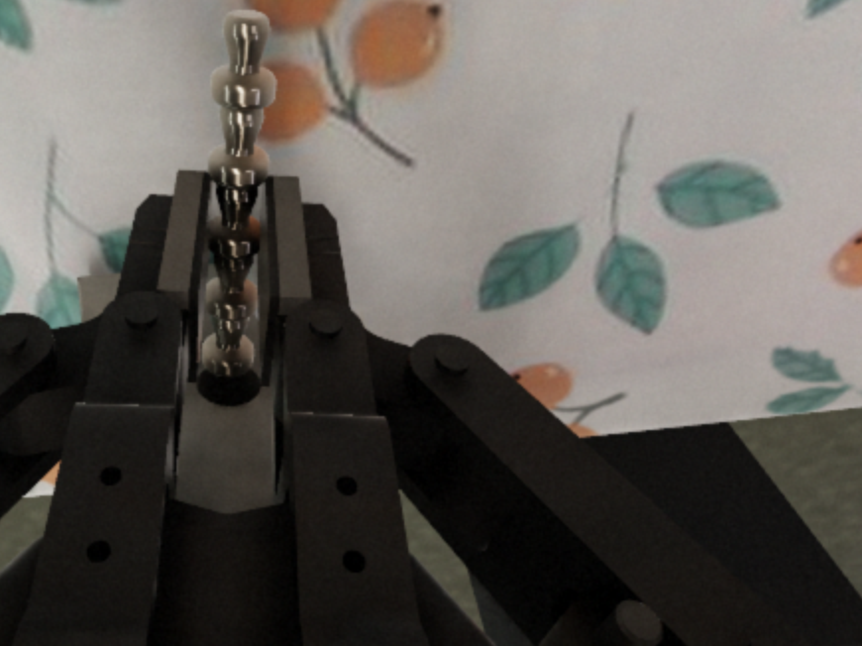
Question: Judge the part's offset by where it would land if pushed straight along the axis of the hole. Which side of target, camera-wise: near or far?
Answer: Far.
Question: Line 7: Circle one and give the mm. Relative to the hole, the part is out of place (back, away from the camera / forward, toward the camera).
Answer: Back, away from the camera, 5 mm
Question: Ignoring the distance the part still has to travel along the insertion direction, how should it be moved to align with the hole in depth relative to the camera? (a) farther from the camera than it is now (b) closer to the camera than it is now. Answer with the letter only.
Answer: b
